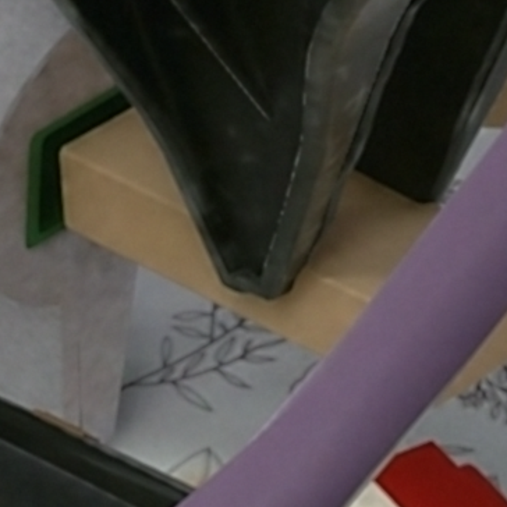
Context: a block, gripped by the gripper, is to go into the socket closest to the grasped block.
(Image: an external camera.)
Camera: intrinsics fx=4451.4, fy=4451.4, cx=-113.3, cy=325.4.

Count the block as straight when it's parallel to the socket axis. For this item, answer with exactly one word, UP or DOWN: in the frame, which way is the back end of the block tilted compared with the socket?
UP

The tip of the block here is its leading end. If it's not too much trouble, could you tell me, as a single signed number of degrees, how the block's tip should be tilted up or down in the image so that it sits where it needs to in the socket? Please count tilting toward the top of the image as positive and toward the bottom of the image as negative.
+5.6°

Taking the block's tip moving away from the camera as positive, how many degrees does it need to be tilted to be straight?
-7.6°

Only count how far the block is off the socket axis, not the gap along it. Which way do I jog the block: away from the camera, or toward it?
away
